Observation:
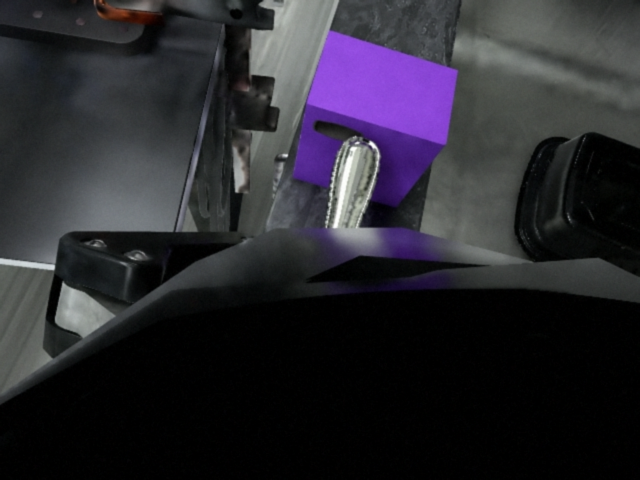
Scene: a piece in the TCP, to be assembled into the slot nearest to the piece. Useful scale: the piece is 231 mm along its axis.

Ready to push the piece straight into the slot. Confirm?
No. Tilt the piece's tail end 8° closer to the camera, pivoting on its leading end. Move the piece 11.9 mm left and 2.0 mm farther from the camera. Then slide it straight in.

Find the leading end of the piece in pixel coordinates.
(363, 139)

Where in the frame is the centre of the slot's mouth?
(338, 132)

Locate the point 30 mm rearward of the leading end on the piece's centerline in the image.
(347, 200)

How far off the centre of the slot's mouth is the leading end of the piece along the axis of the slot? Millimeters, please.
1.7 mm

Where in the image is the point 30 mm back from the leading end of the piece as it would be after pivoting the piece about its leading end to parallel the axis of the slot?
(349, 196)

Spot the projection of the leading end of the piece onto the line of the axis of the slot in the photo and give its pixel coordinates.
(337, 135)

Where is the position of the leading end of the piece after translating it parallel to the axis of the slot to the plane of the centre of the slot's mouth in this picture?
(364, 136)

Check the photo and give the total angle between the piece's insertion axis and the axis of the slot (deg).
8°
